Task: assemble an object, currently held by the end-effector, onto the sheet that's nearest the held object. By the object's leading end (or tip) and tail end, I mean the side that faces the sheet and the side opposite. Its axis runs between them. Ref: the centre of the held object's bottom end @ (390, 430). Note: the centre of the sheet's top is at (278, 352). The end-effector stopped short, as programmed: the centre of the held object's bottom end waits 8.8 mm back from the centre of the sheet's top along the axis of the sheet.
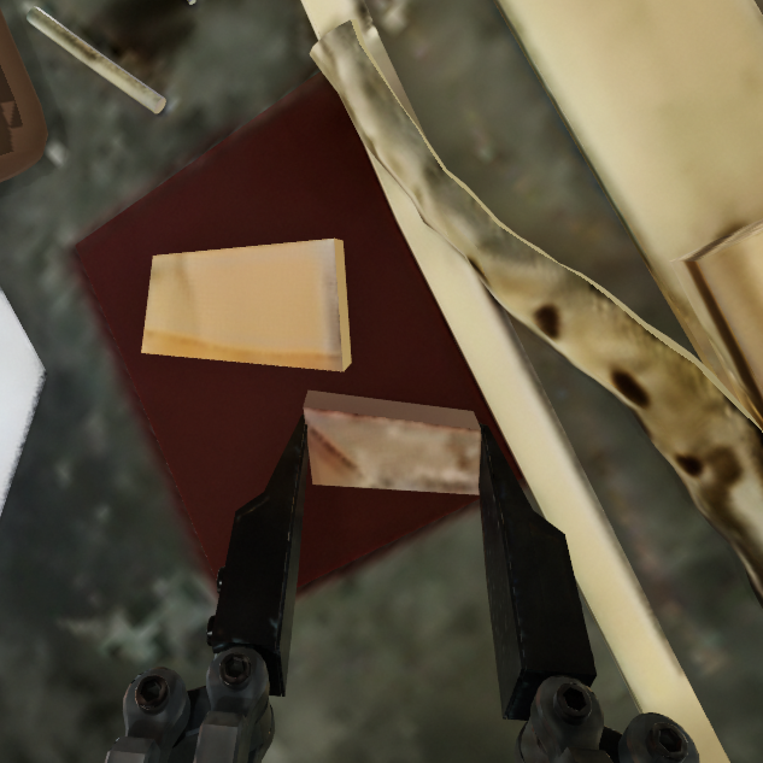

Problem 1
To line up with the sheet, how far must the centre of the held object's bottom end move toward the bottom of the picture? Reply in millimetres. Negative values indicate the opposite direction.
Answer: -17.7
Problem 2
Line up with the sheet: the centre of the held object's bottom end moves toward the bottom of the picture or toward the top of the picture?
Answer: Up
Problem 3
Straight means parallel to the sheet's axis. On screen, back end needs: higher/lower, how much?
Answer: Higher, 7°
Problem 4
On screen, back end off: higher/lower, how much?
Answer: Lower, 7°
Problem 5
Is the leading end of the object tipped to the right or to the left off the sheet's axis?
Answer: Left
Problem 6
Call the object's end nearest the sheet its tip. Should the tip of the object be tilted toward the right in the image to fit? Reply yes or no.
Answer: yes
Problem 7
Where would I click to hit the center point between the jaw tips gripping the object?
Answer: (392, 422)
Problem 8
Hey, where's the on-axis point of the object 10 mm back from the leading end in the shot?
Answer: (391, 445)
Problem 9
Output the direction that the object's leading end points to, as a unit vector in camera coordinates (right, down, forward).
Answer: [0.11, -0.17, 0.98]
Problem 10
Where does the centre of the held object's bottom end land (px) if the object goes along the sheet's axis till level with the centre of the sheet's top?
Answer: (392, 422)
